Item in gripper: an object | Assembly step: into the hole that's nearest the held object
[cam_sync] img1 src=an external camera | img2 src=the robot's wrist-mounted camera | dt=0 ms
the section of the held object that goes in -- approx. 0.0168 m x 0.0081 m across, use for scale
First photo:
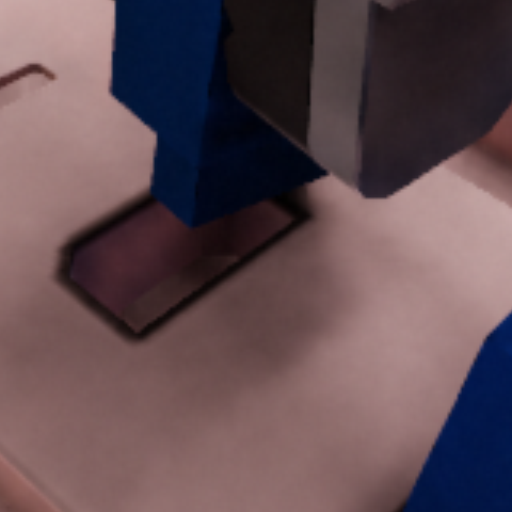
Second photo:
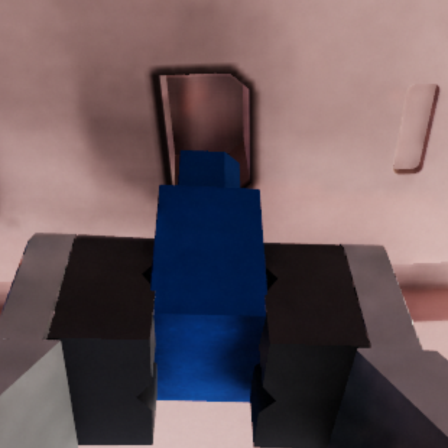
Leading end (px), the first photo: [235, 177]
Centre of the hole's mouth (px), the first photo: [179, 236]
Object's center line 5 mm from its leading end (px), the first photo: [244, 132]
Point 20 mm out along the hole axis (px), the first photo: [169, 48]
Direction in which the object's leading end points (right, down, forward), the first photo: [-0.22, 0.76, 0.61]
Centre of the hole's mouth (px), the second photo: [208, 141]
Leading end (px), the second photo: [208, 194]
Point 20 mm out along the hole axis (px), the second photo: [211, 239]
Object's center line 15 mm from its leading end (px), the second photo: [206, 284]
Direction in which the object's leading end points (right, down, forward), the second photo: [0.01, -0.77, 0.64]
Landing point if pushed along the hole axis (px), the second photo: [208, 180]
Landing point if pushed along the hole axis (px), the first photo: [235, 203]

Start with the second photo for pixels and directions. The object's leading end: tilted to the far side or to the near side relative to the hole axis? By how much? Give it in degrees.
10° to the near side

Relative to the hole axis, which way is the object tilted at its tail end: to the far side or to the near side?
Far side

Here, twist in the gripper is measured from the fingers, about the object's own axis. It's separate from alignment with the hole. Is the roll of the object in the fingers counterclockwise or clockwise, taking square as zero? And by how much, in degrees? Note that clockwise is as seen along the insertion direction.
0°

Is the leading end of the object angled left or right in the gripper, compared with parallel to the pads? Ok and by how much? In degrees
0°

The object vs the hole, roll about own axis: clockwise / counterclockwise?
Clockwise

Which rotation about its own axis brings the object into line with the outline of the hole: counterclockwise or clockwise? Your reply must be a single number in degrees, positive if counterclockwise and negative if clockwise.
5

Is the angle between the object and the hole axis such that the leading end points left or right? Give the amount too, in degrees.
2° right

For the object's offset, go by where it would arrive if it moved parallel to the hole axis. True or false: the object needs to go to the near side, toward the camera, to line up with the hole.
True

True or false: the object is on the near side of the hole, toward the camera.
False
